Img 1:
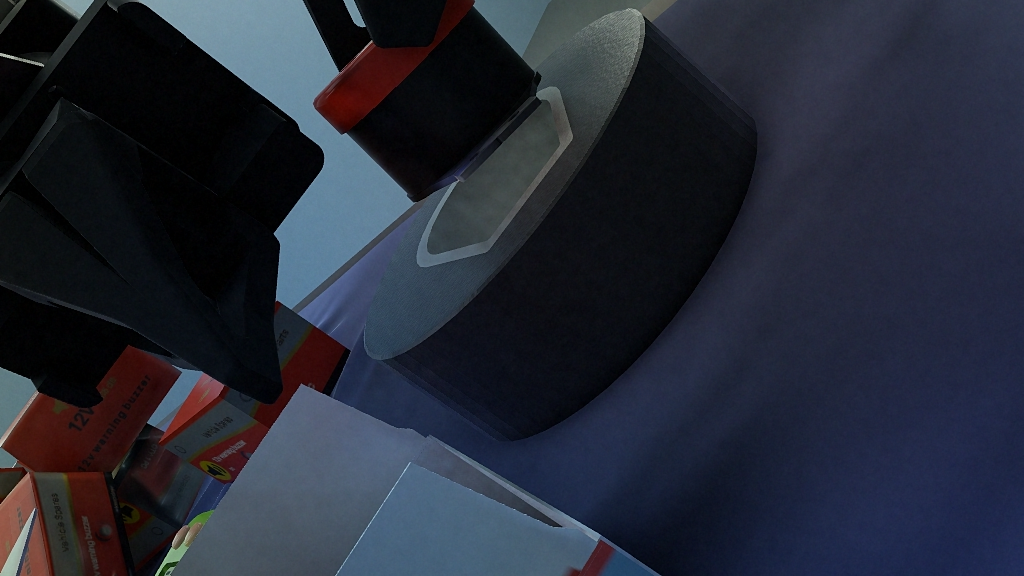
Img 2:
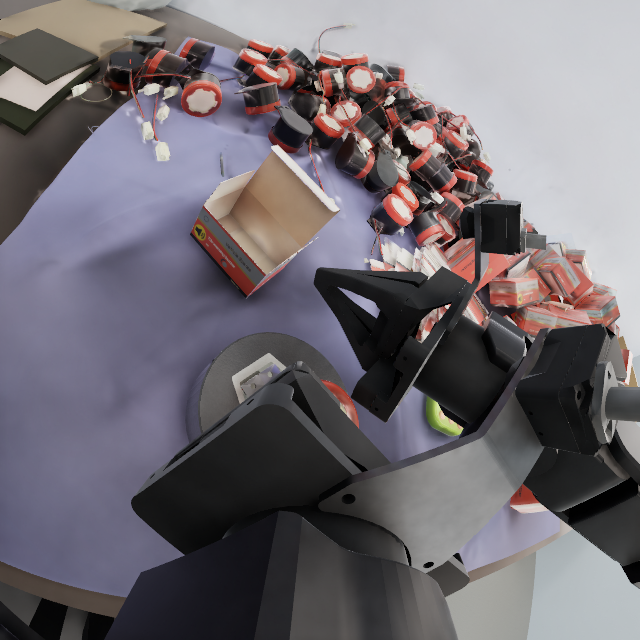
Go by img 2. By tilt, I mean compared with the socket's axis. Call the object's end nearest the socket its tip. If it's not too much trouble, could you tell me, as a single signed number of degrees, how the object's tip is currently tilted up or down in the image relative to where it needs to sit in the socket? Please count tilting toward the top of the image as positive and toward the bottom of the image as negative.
+5°
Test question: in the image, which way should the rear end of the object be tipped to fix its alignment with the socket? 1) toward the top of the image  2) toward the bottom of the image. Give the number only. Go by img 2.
1
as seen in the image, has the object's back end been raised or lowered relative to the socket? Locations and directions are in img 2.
it's been lowered.
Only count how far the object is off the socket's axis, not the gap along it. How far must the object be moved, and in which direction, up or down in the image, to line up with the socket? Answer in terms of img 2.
2.0 mm up
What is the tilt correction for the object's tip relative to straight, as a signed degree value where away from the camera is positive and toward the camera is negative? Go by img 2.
-6°
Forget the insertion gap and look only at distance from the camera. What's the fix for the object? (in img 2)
Move it away from the camera.
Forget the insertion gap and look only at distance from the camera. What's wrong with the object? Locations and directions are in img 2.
Too close to the camera.
